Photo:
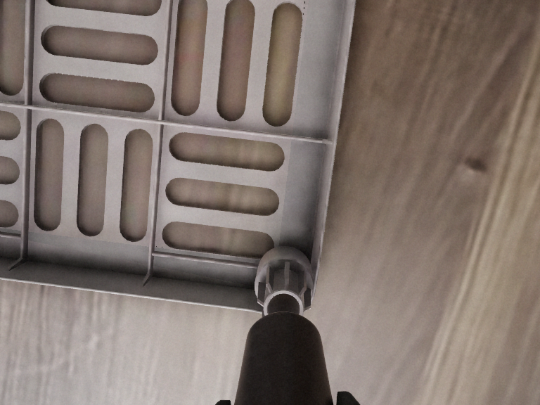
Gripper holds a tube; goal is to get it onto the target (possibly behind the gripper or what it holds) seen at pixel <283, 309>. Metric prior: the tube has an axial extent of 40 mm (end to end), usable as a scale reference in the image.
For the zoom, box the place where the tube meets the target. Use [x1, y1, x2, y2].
[180, 225, 360, 405]
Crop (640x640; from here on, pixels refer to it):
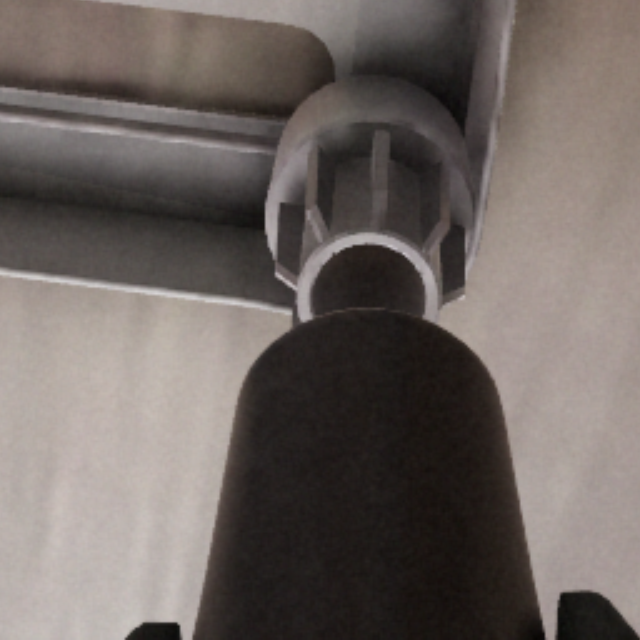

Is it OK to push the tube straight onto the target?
Not yet. Swing the tube's back end 13° toward the viewer, pivoting on its leading end. Move the tube 2.1 mm toward the viewer. Then push it straight on.

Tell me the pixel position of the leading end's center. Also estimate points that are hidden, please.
(369, 410)

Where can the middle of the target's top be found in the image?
(367, 298)

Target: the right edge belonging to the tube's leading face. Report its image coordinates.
(501, 413)

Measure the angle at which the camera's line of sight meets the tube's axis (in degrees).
40°

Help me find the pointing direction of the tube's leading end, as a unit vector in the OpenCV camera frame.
[0.03, -0.36, 0.93]

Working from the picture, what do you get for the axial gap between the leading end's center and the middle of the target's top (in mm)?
18.8 mm

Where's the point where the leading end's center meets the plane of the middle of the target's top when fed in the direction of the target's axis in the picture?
(370, 319)

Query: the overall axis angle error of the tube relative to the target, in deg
13°
